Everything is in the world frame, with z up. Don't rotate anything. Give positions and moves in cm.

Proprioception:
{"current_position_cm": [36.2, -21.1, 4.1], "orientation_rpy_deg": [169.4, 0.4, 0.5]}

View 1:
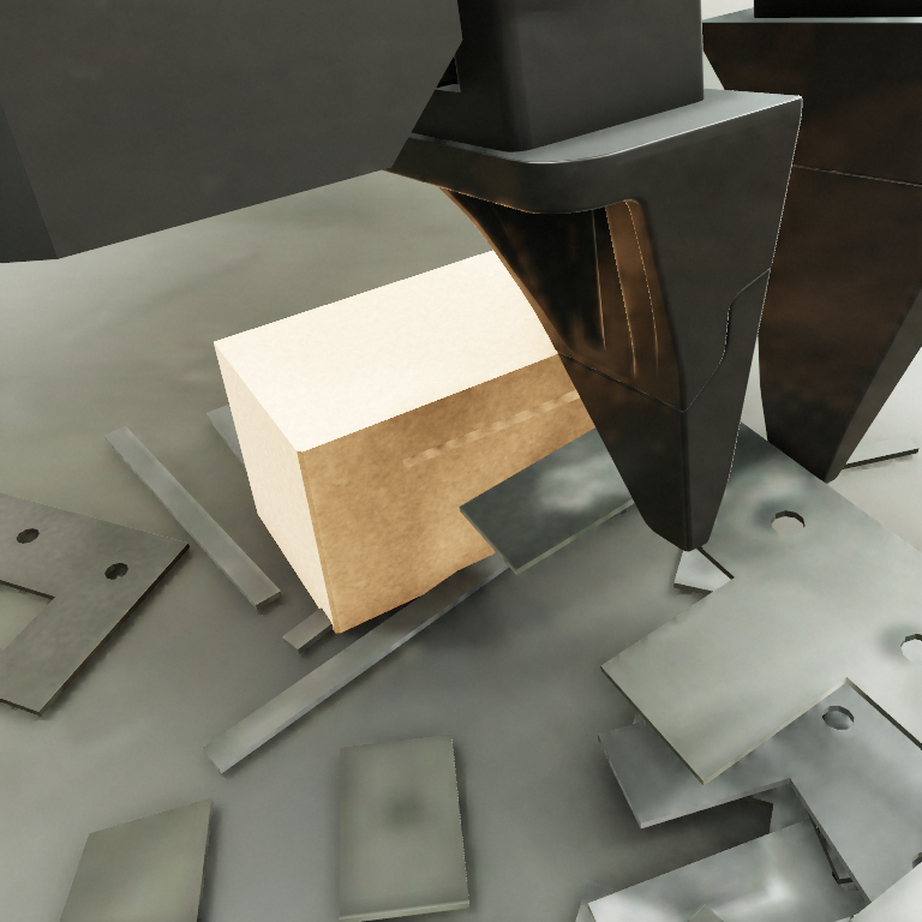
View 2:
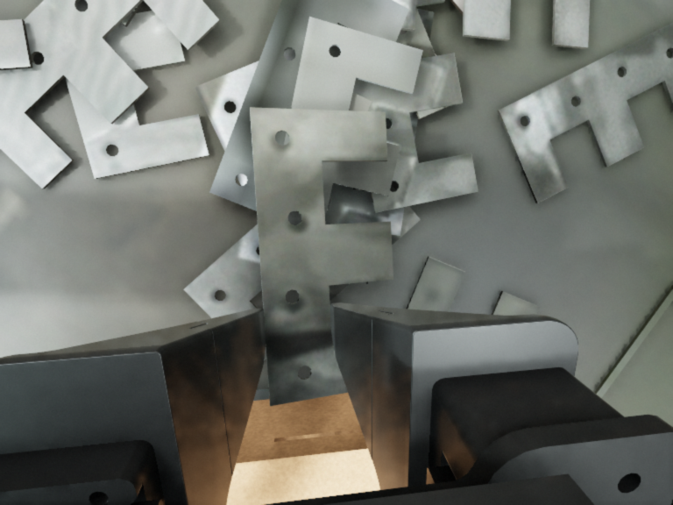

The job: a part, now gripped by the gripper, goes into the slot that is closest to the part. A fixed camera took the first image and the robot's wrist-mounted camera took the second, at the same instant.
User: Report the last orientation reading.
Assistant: [169.4, 0.4, 0.5]

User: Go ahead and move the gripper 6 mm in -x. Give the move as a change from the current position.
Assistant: [-0.6, 0.0, 0.0]
